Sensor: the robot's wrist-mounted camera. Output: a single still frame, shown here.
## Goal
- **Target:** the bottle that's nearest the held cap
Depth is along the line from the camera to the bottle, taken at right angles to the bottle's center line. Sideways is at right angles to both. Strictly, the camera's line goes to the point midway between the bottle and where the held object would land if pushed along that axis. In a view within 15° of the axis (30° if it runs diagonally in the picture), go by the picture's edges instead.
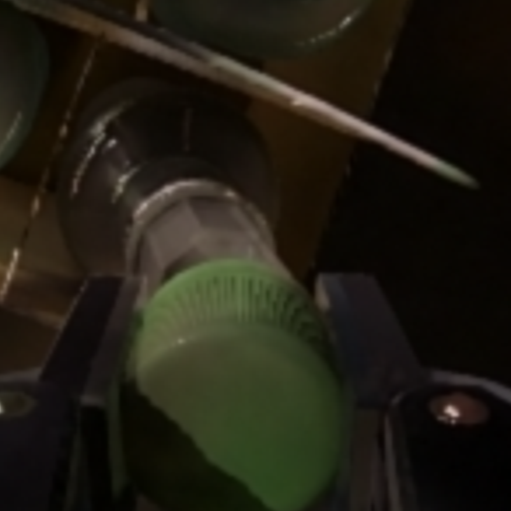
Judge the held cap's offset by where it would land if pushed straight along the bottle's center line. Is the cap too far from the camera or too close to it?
Too far from the camera, by 4.0 mm.

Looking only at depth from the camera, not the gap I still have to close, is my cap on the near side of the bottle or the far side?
It's on the far side.

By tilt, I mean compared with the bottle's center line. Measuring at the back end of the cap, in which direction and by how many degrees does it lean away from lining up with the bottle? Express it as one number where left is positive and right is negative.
+9°

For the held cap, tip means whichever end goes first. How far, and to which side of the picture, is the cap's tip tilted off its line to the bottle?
9° to the right

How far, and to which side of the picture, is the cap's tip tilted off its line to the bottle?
9° to the right
